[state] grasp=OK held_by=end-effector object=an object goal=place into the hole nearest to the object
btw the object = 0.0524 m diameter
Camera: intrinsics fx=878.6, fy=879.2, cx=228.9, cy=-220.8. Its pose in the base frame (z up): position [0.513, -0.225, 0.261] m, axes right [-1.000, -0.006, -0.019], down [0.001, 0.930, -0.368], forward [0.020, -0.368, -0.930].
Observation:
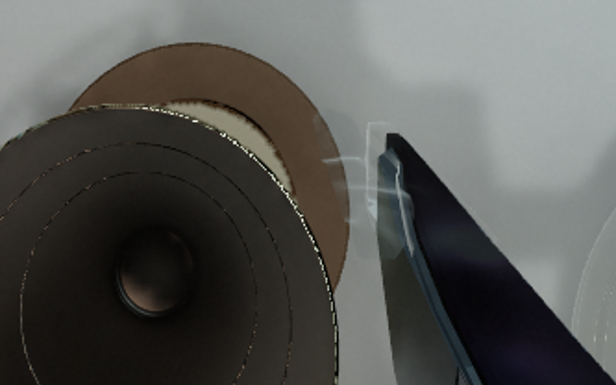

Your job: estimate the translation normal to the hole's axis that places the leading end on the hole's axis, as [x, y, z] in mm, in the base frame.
[0.3, -0.8, 0.0]
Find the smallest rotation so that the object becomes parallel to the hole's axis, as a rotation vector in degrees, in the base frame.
[0, 1, 0]
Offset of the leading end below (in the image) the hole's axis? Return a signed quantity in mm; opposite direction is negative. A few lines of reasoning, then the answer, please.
Leading end at (185, 221), hole at (191, 207)
Gap along the axis ≈ 27.0 mm
Pushed straight in, it lands at (192, 210)
Its miss has a component of 3.6 px toward the bottom of the picture
Scale that way ≈ 4.31 px/mm
Offset = 3.6 / 4.31 = 0.8 mm
Answer: 0.8
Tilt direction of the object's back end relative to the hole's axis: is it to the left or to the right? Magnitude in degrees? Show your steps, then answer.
Leading end at (185, 221)
50 mm back along its center line: (169, 248)
If it were straight, that would be at (166, 249)
The difference has a component of 2.9 px to the right
At about 5.66 px/mm, that's 2.9 / 5.66 = 0.5 mm
Its back end leans asin(0.5 / 50) = 1° that way, so its leading end points to the left
Answer: right, 1°
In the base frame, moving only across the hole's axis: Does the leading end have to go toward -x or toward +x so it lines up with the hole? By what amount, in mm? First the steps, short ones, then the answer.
Move to the right ≈ -0.3 mm, along [-1.00, -0.01, 0.00]
Move toward the bottom of the picture ≈ -0.8 mm, along [-0.01, 1.00, 0.00]
x: -0.3 × -1.0 + -0.8 × -0.01 = 0.3 mm
Answer: +x, 0.3 mm
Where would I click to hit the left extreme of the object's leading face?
(71, 221)
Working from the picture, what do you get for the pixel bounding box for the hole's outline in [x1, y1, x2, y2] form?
[88, 97, 293, 326]
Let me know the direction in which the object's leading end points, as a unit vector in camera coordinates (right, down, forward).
[0.01, 0.37, 0.93]
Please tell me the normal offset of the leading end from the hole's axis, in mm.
0.9 mm
